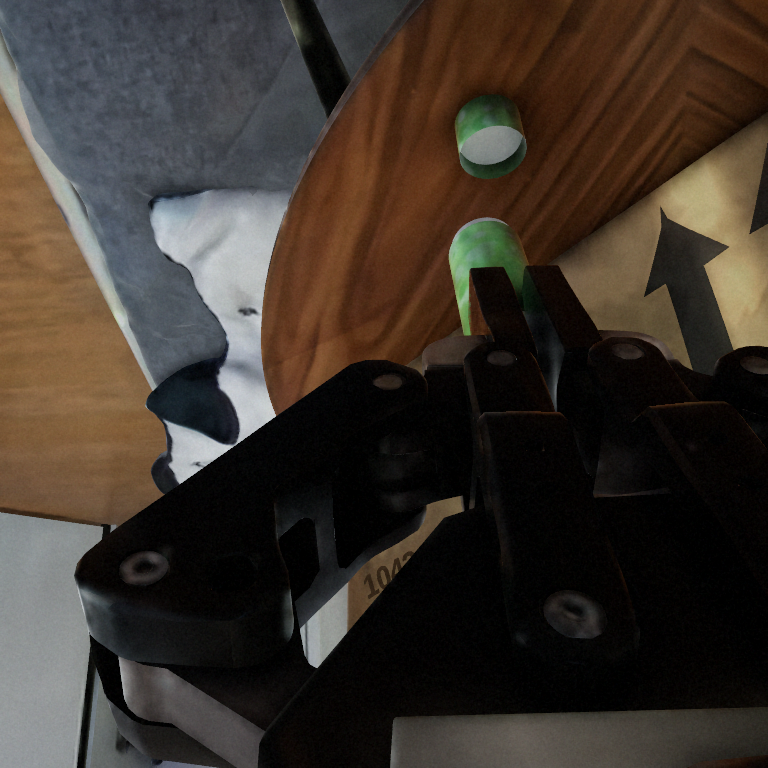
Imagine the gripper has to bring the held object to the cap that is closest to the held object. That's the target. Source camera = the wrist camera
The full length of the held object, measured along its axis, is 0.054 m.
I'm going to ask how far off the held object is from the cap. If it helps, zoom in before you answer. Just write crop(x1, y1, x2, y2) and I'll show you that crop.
crop(320, 80, 570, 330)
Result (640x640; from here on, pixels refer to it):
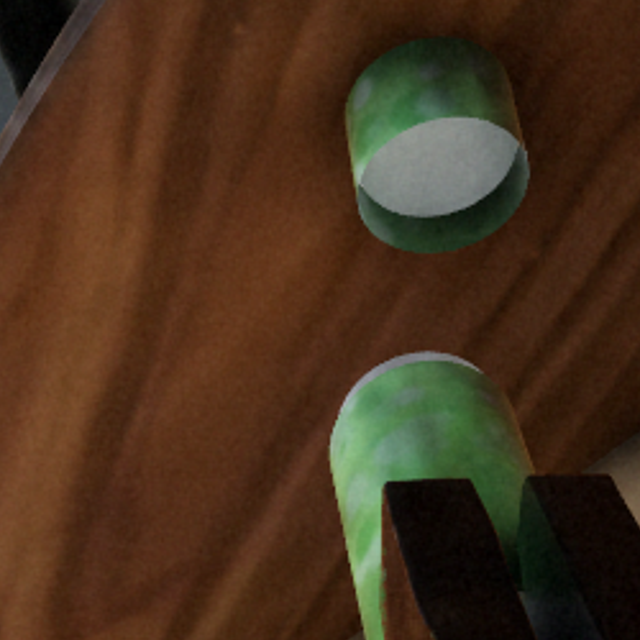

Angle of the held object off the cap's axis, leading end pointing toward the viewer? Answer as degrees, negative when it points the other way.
-18

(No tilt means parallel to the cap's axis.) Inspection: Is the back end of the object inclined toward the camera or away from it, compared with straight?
The back end is inclined 18° toward the camera.

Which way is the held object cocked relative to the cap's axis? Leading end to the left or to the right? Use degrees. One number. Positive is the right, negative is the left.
-4

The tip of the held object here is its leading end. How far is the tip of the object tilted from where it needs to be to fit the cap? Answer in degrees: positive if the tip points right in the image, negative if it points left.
-4°

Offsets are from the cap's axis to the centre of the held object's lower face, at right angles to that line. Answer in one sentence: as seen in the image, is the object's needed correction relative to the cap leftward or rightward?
Its needed correction is rightward.

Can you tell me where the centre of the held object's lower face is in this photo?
[416, 422]

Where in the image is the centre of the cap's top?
[437, 157]

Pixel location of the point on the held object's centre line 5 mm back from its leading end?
[424, 447]

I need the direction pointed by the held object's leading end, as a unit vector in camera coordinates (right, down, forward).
[-0.05, -0.63, 0.78]

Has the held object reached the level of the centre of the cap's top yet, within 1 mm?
no

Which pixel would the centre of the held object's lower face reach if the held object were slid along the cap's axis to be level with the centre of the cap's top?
[375, 169]

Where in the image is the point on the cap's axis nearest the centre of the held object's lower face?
[485, 409]
